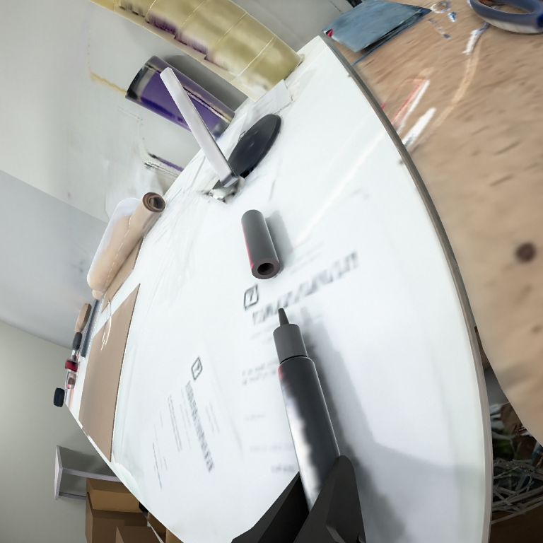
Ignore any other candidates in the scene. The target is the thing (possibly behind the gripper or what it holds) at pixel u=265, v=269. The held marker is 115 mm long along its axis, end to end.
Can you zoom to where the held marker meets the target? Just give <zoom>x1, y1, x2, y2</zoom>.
<zoom>190, 200, 360, 370</zoom>
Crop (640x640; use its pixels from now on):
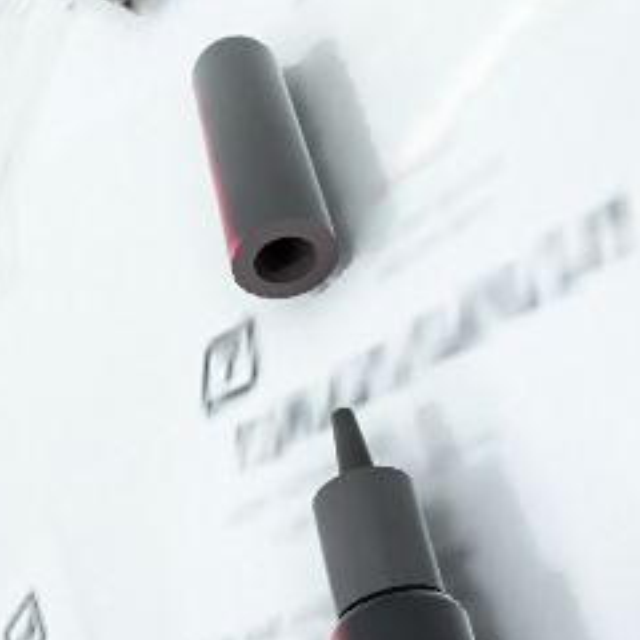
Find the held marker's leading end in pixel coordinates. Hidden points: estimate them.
x=342, y=413
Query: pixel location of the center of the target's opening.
x=285, y=260
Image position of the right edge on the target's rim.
x=317, y=251
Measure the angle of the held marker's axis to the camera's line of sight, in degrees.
52
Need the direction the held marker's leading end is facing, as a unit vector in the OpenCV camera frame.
[-0.17, -0.67, 0.72]
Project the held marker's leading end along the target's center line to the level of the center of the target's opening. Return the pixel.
x=294, y=247
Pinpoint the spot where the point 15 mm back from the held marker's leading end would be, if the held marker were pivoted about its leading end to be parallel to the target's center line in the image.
x=372, y=519
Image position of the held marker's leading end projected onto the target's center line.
x=330, y=426
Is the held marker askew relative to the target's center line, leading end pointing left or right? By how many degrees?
1 degree right
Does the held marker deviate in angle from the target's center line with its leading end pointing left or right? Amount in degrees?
1 degree right
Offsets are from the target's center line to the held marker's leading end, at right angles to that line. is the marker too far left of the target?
no
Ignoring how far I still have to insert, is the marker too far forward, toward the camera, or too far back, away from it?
It's too far forward.
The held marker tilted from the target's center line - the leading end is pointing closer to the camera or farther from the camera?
Farther
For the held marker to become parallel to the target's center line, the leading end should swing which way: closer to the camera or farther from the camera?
Closer
